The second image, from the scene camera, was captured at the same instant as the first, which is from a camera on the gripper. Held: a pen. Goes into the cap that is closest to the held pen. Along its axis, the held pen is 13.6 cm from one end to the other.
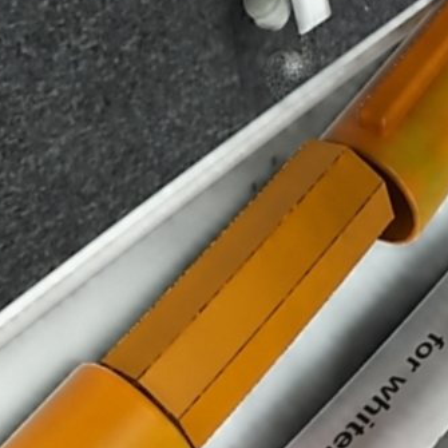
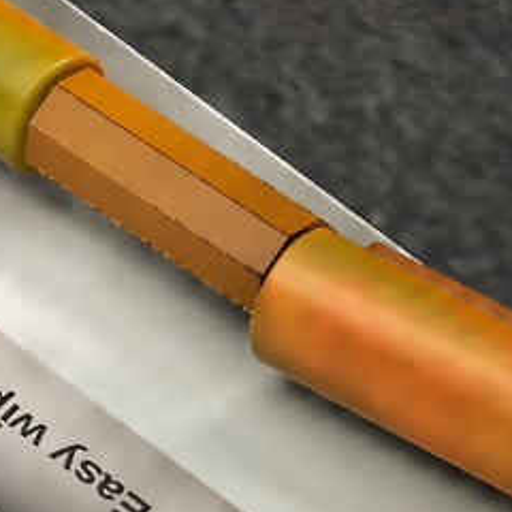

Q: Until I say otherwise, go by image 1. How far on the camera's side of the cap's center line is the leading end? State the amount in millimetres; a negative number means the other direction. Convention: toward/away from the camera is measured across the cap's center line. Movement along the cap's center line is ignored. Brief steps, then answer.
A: Image 1: leading end at (343, 186), cap at (362, 195)
Image 2: leading end at (296, 273), cap at (294, 295)
Let g be the gap along the axis, d the offset away from image 1's camera, and s the offset to the right in image 1
s ≈ -2.3 mm
In image 1 it looks 0.7 mm out along the axis: 0.87 g + 0.5 d + 0.01 s = 0.7
In image 2 it looks -2.2 mm across the axis (down is positive): 0.99 d - 0.12 s = -2.2
Solving: g = 2.3 mm, d = -2.5 mm
Answer: +2.5

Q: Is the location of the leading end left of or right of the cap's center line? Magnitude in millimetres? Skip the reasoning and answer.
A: Left, 2.3 mm

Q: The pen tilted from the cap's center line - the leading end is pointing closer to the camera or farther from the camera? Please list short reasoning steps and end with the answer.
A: Leading end at (343, 186)
30 mm back along its center line: (179, 372)
If it were straight, that would be at (176, 377)
The difference has a component of 5.3 px closer to the camera
At about 2.06 px/mm, that's 5.3 / 2.06 = 2.6 mm
Its tail end leans asin(2.6 / 30) = 5° that way, so its leading end points farther from the camera
Answer: Farther
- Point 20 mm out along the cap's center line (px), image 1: (260, 314)
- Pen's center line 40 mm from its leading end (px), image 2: (38, 102)
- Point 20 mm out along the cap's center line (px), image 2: (152, 219)
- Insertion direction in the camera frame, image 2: [0.76, 0.39, -0.52]
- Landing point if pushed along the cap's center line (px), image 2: (313, 282)
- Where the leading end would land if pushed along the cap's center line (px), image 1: (354, 174)
